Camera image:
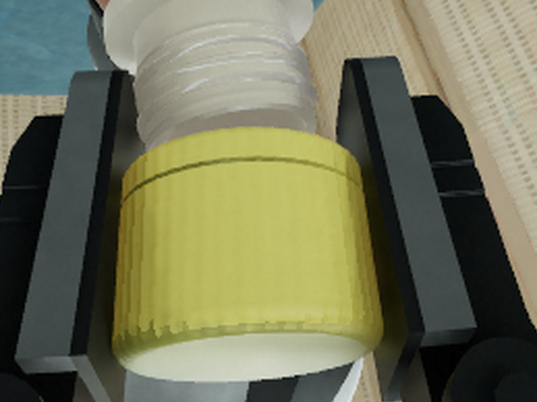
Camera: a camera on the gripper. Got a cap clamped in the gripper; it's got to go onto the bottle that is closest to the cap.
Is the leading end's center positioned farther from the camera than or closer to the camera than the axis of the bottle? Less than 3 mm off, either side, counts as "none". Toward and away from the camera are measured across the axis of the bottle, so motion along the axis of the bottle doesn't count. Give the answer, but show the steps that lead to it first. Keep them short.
Leading end at [242, 179], bottle at [233, 142]
Gap along the axis ≈ 7.5 mm
Pushed straight on, it lands at [231, 126]
Its miss has a component of 15.8 px closer to the camera
Scale that way ≈ 2.7 px/mm
Offset = 15.8 / 2.7 = 5.9 mm
So: closer
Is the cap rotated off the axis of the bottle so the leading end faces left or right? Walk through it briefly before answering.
Leading end at [242, 179]
20 mm back along its center line: [249, 346]
If it were straight, that would be at [275, 344]
The difference has a component of 25.7 px left
At about 8.78 px/mm, that's 25.7 / 8.78 = 2.9 mm
Its back end leans asin(2.9 / 20) = 8° that way, so its leading end points right
So: right
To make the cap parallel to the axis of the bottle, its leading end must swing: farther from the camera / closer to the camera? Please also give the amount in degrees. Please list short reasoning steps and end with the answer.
If it were straight, the cap would be seen about 72° from end-on
It's seen about 67° from end-on
Its back end leans 72 - 67 = 5° closer to the camera, so its leading end points farther from the camera
So: closer, 5°
